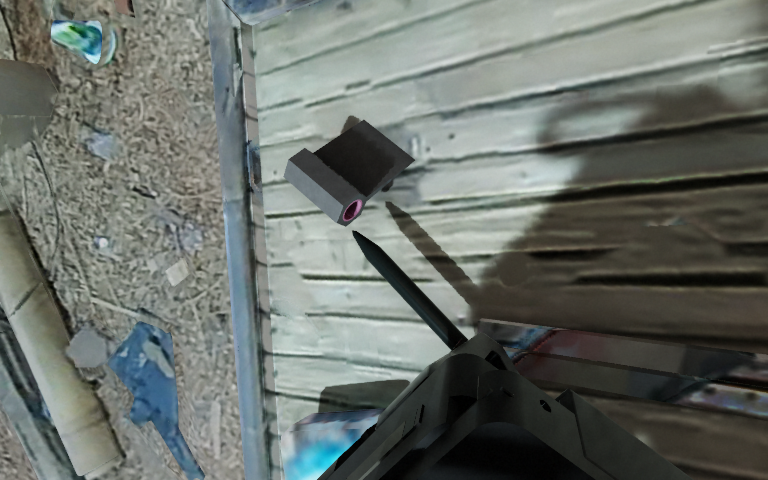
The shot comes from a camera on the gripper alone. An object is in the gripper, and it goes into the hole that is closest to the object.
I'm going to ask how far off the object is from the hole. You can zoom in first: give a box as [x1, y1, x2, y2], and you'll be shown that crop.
[320, 190, 420, 290]
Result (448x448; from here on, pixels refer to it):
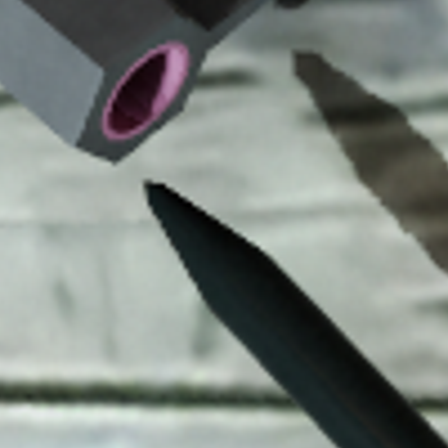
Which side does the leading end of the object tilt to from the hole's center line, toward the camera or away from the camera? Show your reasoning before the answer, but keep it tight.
If it were straight, the object would be seen about 65° from end-on
It's seen about 69° from end-on
Its tail end leans 69 - 65 = 4° away from the camera, so its leading end points toward the camera
Final answer: toward
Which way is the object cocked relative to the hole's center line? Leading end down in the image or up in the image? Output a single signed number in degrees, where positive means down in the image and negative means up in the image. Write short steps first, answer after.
Leading end at [142, 178]
30 mm back along its center line: [357, 408]
If it were straight, that would be at [375, 381]
The difference has a component of 32.3 px down in the image
At about 11.28 px/mm, that's 32.3 / 11.28 = 2.9 mm
Its tail end leans asin(2.9 / 30) = 6° that way, so its leading end points up in the image
Final answer: -6
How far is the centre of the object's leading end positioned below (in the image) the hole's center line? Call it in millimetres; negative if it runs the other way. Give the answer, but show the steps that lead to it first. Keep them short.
Leading end at [142, 178], hole at [146, 91]
Gap along the axis ≈ 1.2 mm
Pushed straight in, it lands at [133, 171]
Its miss has a component of 68.4 px down in the image
Scale that way ≈ 10.92 px/mm
Offset = 68.4 / 10.92 = 6.3 mm
Final answer: +6.3
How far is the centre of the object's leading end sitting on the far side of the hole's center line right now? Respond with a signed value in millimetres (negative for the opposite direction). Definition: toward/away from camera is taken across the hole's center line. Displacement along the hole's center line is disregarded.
+8.9
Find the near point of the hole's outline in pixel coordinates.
[128, 75]
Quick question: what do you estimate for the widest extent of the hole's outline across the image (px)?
102 px
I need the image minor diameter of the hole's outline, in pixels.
45 px
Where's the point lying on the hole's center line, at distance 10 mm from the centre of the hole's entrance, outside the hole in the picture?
[224, 157]
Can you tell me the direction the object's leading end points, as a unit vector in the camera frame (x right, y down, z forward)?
[-0.66, -0.69, 0.31]
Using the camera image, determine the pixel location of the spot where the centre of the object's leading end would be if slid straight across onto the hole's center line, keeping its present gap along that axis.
[155, 99]
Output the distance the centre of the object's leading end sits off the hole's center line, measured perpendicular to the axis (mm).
10.9 mm
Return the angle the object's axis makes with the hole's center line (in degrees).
6°
